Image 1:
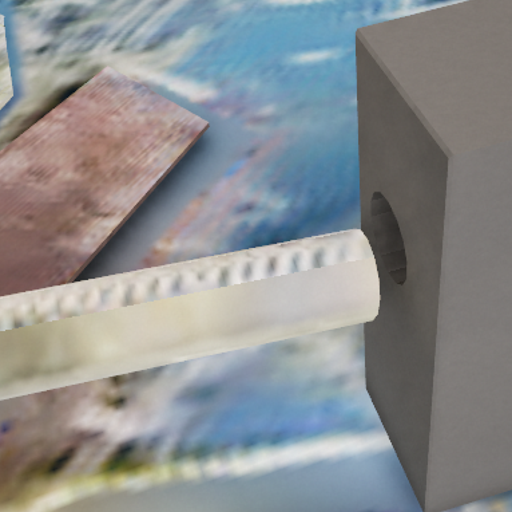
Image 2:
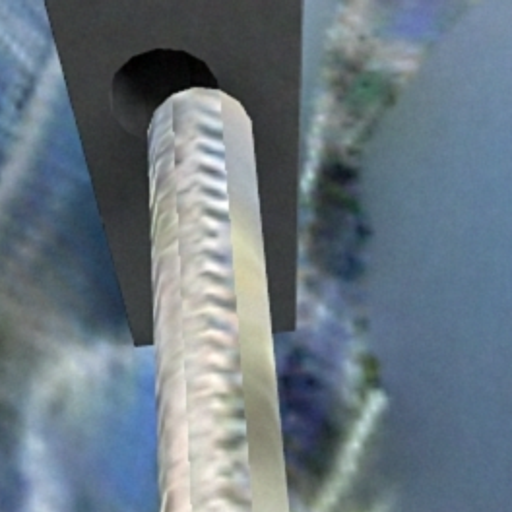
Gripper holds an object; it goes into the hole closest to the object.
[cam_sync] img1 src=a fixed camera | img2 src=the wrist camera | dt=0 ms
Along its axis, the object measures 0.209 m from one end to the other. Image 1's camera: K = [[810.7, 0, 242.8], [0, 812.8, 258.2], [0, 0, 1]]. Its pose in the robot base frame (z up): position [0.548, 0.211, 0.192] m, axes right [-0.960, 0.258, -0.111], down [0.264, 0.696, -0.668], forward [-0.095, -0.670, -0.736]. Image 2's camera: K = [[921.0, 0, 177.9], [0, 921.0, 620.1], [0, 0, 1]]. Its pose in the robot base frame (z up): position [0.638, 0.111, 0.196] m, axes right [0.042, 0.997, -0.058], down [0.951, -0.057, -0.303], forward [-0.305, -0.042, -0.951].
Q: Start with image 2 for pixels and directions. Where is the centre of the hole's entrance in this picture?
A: (164, 98)
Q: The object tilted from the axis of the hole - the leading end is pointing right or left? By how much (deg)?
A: 0 deg
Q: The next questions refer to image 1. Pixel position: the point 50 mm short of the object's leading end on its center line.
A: (108, 325)
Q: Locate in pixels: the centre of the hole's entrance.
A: (388, 238)
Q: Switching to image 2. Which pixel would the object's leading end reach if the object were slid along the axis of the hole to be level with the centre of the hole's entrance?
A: (198, 103)
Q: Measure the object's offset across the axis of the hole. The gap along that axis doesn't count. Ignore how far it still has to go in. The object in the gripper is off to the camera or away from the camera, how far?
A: Away from the camera, 1.6 mm.
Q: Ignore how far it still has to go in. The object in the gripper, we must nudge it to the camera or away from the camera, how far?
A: To the camera, 1.6 mm.
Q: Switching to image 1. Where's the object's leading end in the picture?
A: (364, 274)
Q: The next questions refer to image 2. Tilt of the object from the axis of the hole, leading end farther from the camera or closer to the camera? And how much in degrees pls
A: Farther, 6 deg
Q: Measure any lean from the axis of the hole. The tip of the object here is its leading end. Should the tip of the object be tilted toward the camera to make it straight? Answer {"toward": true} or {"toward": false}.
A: {"toward": true}
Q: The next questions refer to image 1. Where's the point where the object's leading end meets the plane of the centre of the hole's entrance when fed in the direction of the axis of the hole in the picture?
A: (399, 264)
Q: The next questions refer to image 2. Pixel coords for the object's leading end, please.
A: (200, 135)
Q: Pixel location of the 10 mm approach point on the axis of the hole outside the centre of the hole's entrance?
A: (166, 144)
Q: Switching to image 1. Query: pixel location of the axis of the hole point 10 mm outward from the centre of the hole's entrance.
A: (340, 251)
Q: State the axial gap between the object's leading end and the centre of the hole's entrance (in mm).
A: 7.2 mm
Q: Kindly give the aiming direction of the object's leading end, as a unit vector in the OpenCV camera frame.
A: [0.97, -0.19, 0.18]
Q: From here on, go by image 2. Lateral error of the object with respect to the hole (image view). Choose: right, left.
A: Right
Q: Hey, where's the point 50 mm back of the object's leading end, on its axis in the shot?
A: (214, 368)
